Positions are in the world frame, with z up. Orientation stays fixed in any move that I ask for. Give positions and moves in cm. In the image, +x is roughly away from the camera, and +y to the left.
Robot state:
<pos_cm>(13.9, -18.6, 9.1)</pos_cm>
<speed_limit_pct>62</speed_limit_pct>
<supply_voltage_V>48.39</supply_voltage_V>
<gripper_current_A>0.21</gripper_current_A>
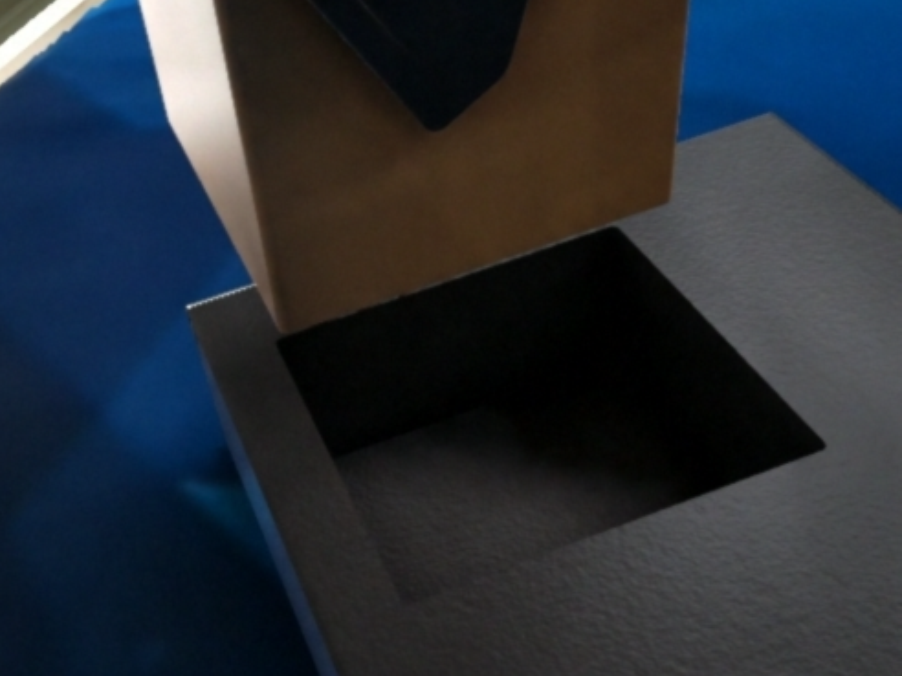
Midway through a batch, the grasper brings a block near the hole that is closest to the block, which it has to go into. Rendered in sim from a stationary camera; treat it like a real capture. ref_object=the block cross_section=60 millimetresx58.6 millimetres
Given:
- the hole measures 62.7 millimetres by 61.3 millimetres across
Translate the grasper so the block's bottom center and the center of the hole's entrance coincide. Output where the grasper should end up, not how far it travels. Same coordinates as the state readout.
(11.3, -20.2, 6.5)
